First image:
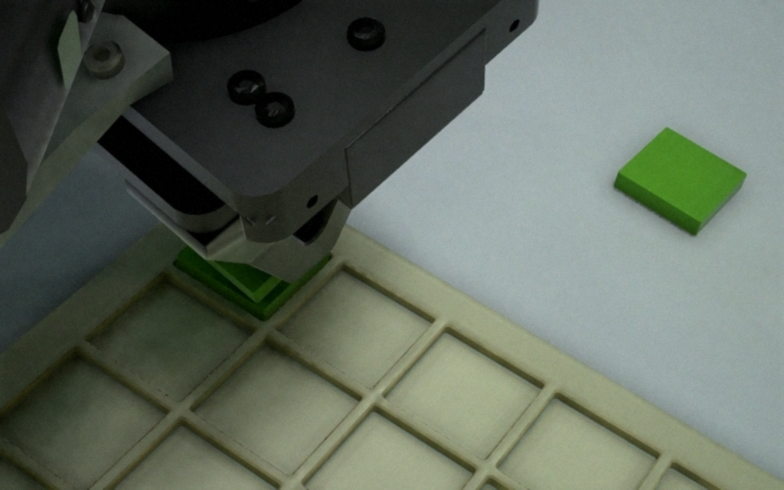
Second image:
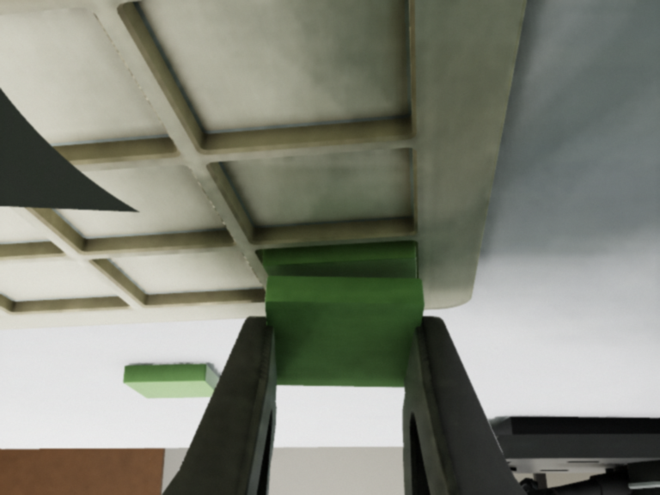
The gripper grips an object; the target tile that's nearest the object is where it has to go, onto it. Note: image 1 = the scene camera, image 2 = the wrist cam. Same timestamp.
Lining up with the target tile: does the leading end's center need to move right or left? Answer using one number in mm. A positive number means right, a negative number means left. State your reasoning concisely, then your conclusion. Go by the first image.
Leading end at (258, 233), target tile at (254, 250)
Gap along the axis ≈ 6.4 mm
Pushed straight on, it lands at (256, 252)
Its miss has a component of 2.4 px right
Scale that way ≈ 4.42 px/mm
Offset = 2.4 / 4.42 = 0.5 mm
Answer: -0.5
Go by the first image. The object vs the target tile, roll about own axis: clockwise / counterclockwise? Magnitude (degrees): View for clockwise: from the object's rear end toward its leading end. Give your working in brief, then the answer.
Across its leading end, its midline runs from (218, 271) to (297, 196)
Matched to the target tile, that would run from (224, 275) to (291, 192)
So it's rolled about 8° clockwise
Answer: 8° clockwise
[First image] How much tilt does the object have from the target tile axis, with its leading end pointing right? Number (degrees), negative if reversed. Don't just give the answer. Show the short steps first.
Leading end at (258, 233)
10 mm back along its center line: (250, 211)
If it were straight, that would be at (260, 202)
The difference has a component of 9.5 px left
At about 4.6 px/mm, that's 9.5 / 4.6 = 2.1 mm
Its rear end leans asin(2.1 / 10) = 12° that way, so its leading end points right
Answer: 12
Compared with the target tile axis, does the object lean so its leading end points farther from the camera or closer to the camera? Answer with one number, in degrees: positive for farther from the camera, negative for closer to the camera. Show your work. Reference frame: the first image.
Leading end at (258, 233)
10 mm back along its center line: (250, 211)
If it were straight, that would be at (260, 202)
The difference has a component of 8.4 px closer to the camera
At about 3.27 px/mm, that's 8.4 / 3.27 = 2.6 mm
Its rear end leans asin(2.6 / 10) = 15° that way, so its leading end points farther from the camera
Answer: 15
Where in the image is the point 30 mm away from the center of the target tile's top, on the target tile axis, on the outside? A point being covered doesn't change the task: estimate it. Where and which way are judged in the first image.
(262, 155)
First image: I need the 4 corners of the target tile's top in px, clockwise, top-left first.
(174, 254), (245, 194), (331, 246), (264, 310)
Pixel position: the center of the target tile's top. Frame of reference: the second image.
(346, 287)
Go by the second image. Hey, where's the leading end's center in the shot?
(342, 322)
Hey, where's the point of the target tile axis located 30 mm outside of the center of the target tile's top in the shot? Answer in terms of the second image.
(349, 463)
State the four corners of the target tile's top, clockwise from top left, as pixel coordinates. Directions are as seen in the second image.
(260, 265), (416, 257), (418, 306), (288, 312)
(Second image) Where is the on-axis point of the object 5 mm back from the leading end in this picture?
(342, 346)
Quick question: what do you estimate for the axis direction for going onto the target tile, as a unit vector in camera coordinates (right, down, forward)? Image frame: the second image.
[-0.01, -0.92, 0.39]
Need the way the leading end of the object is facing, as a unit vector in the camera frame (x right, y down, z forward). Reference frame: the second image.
[0.01, -0.74, 0.67]
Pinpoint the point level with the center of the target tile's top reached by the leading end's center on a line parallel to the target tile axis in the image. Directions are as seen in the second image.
(341, 287)
